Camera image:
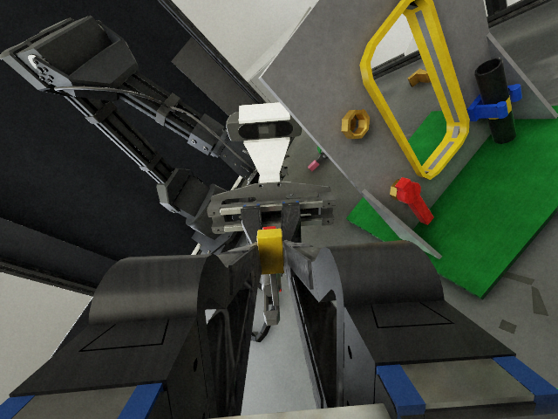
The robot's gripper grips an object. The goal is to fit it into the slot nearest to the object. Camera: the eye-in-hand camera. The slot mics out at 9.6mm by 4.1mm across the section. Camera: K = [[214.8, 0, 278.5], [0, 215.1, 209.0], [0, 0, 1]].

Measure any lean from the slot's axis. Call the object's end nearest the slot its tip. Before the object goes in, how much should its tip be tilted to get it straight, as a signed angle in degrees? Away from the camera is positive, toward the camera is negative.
+3°
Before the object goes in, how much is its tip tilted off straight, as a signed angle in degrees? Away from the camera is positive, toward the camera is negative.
-3°
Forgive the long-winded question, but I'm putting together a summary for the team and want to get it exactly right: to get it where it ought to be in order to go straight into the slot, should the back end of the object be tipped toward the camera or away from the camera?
Toward
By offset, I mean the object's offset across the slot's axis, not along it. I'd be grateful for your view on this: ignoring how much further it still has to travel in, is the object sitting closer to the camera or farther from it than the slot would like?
closer
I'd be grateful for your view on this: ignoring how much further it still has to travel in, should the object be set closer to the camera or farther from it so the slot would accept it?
farther
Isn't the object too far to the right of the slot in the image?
Yes
